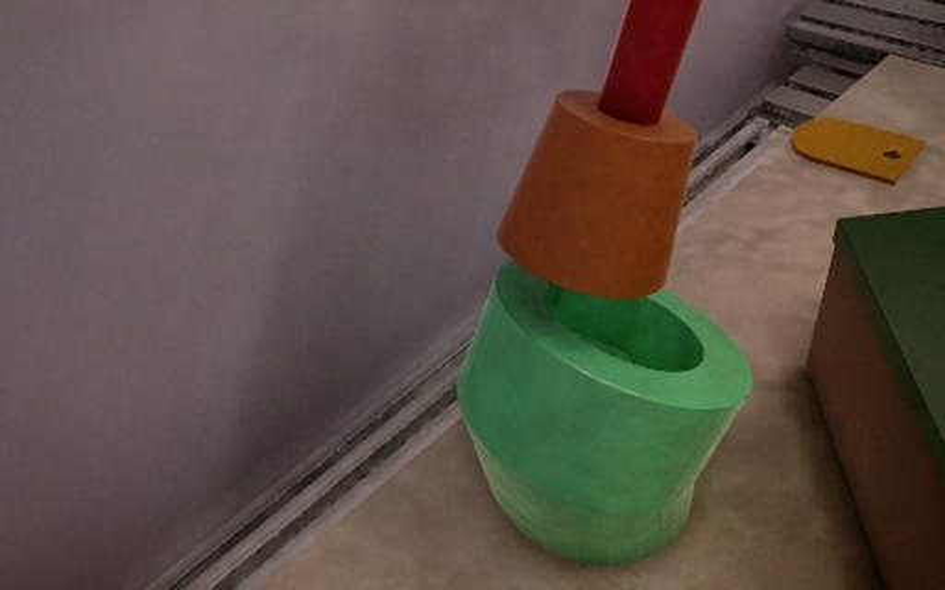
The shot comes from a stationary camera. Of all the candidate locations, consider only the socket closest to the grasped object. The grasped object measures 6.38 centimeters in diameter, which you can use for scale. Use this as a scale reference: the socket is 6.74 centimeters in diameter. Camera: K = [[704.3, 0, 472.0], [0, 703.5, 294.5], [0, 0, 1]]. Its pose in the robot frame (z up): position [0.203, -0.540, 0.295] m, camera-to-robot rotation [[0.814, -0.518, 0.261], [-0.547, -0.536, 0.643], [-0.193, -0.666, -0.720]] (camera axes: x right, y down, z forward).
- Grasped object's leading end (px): [581, 251]
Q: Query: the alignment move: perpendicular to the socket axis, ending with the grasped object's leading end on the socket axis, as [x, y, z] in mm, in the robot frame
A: [22.5, -11.3, -15.6]
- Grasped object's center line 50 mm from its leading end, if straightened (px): [636, 121]
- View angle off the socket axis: 67 degrees
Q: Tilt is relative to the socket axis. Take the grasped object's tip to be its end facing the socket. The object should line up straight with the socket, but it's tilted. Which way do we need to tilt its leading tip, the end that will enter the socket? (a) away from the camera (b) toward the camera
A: b
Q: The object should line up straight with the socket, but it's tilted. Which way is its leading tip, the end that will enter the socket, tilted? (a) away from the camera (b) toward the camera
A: a
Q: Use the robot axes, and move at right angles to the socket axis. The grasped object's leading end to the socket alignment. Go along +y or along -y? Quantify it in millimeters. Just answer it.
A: -y, 11.3 mm
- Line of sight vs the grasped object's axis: 65 degrees
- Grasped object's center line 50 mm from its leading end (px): [624, 120]
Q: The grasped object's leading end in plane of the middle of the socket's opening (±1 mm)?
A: No
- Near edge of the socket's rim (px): [611, 355]
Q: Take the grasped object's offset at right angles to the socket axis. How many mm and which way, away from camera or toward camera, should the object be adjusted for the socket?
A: 15.8 mm away from the camera.
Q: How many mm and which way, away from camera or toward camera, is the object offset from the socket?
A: 15.8 mm toward the camera.
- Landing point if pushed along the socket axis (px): [556, 307]
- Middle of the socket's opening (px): [623, 319]
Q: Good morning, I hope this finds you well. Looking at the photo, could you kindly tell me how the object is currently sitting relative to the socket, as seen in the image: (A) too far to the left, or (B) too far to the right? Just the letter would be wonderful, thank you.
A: A
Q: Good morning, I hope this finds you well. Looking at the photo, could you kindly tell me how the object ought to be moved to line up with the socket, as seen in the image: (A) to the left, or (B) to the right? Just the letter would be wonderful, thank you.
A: B
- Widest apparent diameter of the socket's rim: 175 px
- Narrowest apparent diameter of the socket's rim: 68 px
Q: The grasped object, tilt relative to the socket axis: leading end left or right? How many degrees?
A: Right, 4 degrees
